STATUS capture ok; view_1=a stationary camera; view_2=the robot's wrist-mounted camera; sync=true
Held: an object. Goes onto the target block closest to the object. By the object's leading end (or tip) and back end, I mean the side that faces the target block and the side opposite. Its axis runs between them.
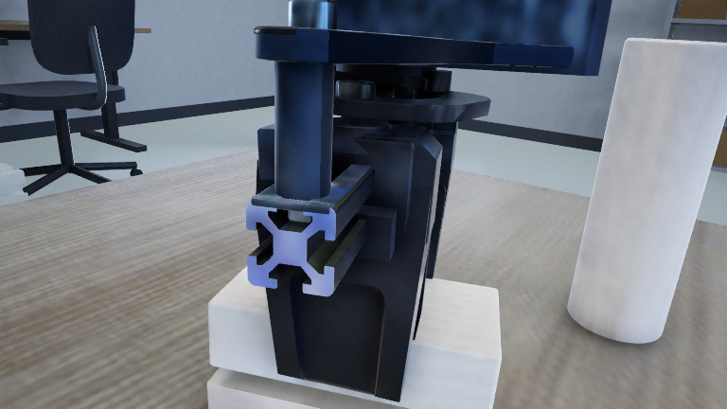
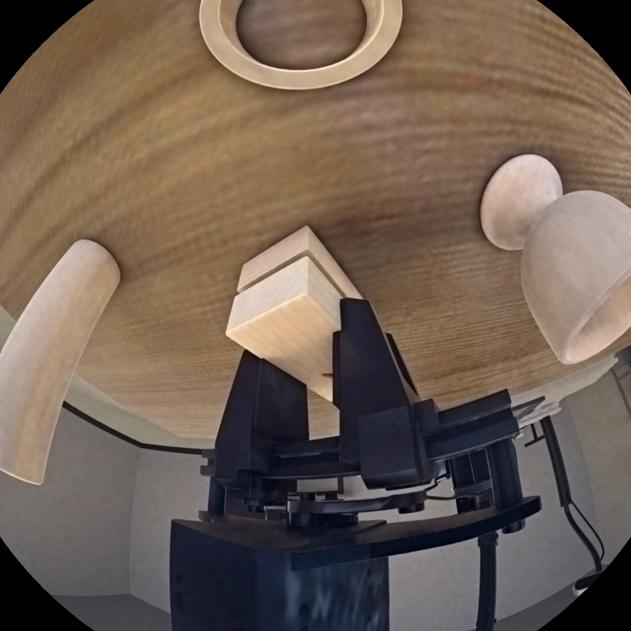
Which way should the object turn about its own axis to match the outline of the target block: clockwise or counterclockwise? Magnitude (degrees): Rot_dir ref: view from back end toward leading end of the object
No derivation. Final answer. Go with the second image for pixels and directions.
clockwise, 0.3 degrees
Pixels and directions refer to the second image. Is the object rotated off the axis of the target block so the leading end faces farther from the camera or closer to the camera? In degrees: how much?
closer, 0.1 degrees
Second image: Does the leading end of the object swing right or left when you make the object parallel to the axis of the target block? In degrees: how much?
left, 1.4 degrees
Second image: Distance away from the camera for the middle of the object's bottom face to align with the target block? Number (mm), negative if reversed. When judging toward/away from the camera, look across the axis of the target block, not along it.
1.9
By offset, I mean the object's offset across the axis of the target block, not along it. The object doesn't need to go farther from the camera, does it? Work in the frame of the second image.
Yes, it does.
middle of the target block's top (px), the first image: [351, 368]
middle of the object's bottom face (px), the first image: [357, 354]
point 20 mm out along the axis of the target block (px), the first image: [355, 294]
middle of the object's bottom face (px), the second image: [321, 327]
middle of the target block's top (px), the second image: [319, 320]
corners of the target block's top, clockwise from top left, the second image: [235, 291], [308, 248], [384, 342], [326, 364]
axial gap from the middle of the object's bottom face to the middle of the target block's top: 5.0 mm
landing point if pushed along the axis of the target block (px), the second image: [320, 317]
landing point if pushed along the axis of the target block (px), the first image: [356, 372]
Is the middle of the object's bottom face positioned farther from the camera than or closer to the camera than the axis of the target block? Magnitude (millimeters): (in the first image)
closer, 1.5 mm
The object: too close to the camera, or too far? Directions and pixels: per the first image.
Too close
